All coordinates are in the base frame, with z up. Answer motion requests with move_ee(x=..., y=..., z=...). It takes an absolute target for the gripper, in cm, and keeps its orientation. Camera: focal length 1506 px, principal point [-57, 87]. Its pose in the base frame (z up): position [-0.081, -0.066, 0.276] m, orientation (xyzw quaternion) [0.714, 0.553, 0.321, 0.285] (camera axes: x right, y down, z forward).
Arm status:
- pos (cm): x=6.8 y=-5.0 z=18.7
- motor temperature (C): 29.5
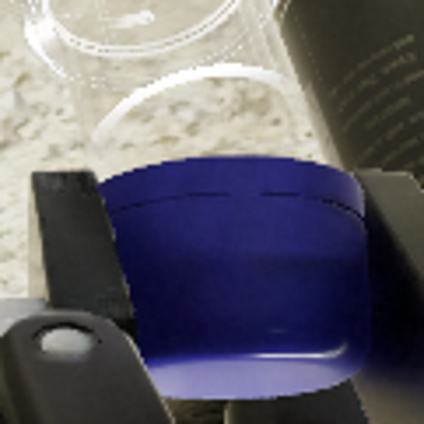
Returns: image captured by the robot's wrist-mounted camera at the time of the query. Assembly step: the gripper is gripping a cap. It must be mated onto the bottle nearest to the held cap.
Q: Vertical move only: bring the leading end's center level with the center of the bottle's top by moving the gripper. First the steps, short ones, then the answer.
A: Now at x=6.8 y=-5.0 z=18.7
Move by x=0.0 y=0.0 z=-0.8
x: 6.8 + 0.0 = 6.8
y: -5.0 + 0.0 = -5.0
z: 18.7 - 0.8 = 17.9
Final answer: move_ee(x=6.8, y=-5.0, z=17.9)
